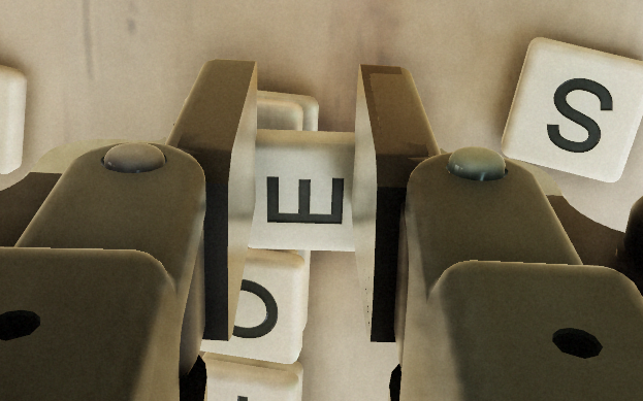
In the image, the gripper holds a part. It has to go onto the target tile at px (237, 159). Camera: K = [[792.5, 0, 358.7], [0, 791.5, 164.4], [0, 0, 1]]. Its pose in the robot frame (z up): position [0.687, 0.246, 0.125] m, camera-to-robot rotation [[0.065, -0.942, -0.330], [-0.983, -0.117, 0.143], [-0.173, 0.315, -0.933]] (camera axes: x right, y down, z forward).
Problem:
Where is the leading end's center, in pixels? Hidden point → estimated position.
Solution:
(307, 185)
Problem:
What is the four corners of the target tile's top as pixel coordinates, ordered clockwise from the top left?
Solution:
(180, 95), (297, 108), (293, 221), (181, 207)
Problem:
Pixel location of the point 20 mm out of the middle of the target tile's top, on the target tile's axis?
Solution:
(191, 204)
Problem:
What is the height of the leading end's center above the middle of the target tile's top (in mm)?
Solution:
5.8
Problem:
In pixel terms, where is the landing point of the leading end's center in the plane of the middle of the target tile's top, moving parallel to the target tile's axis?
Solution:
(315, 172)
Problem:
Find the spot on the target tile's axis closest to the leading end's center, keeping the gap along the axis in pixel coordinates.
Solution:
(225, 171)
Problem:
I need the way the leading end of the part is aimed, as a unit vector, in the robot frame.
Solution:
[0.19, 0.21, -0.96]
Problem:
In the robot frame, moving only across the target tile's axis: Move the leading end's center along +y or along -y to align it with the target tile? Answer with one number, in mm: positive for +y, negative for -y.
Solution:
12.9
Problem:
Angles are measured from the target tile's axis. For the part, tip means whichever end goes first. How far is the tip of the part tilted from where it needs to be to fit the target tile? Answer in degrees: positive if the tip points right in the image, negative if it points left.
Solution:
-11°
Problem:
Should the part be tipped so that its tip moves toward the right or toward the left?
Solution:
Its tip should move toward the right.
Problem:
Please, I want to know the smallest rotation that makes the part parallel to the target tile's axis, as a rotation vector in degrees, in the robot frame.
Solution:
[-12, 11, 0]
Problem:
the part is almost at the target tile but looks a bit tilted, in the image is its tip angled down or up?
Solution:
its tip is angled up.
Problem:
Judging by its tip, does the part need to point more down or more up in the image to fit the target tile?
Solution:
down
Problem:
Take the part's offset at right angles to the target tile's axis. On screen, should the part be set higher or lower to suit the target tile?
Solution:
higher
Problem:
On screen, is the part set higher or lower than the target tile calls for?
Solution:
lower
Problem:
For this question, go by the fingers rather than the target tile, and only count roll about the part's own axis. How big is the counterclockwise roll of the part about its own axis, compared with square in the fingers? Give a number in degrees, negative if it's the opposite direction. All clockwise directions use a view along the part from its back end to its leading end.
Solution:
1
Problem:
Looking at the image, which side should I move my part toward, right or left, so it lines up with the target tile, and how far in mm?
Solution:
Left, 12.8 mm
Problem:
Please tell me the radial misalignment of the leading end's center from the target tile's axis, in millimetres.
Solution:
12.9
